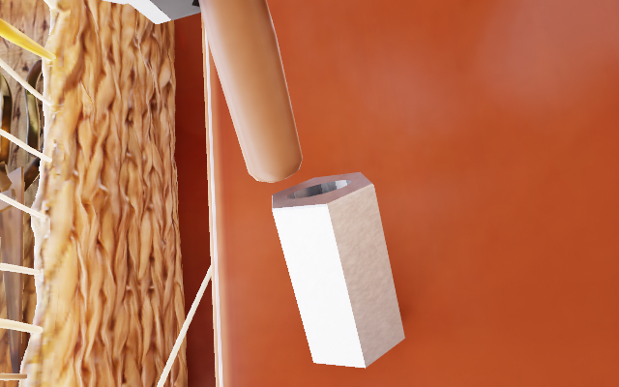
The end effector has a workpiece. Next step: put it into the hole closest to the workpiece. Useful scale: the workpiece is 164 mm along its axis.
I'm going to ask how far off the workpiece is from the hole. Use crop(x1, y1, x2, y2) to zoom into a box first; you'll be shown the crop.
crop(140, 0, 430, 290)
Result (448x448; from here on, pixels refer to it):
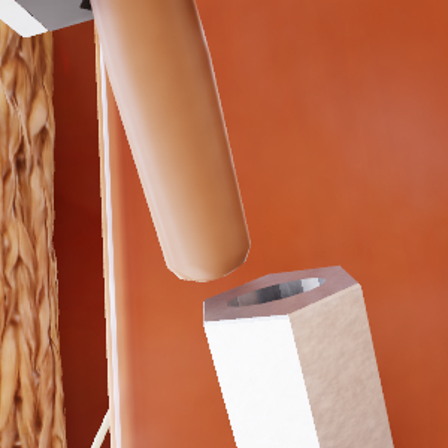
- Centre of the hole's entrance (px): (276, 291)
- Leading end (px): (214, 274)
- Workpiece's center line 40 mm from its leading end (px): (159, 62)
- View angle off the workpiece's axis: 78°
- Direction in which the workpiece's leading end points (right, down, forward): [0.23, 0.94, 0.26]
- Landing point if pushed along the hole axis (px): (219, 294)
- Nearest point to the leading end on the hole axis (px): (271, 269)
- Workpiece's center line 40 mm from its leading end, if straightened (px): (158, 62)
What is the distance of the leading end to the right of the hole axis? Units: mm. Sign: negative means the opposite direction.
-11
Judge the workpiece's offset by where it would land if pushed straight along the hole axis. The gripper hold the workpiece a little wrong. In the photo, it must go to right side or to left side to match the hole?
Right side
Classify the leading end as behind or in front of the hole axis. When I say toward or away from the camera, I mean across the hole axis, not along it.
Behind
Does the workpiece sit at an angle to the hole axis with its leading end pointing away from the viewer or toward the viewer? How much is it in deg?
0°
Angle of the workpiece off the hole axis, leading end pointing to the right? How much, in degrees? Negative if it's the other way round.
0
